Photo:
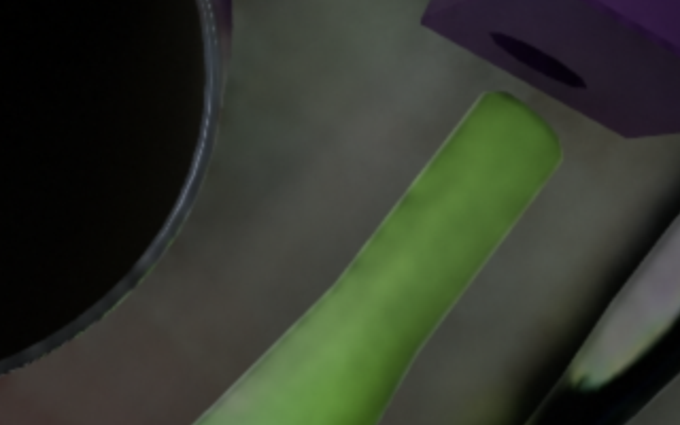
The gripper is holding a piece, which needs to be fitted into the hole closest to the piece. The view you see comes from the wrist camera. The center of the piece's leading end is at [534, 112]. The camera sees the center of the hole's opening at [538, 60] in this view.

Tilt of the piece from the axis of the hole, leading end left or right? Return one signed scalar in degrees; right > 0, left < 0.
12
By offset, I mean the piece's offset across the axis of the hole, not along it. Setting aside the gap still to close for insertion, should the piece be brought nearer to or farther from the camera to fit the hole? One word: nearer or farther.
nearer
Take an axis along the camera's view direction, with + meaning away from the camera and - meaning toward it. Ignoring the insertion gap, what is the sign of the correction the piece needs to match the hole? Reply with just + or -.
-
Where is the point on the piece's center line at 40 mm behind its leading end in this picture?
[303, 413]
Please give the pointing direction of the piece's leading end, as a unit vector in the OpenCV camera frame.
[0.60, -0.77, 0.21]
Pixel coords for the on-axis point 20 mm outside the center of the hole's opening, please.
[455, 232]
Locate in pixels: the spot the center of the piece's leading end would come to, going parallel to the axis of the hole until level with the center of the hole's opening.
[549, 81]
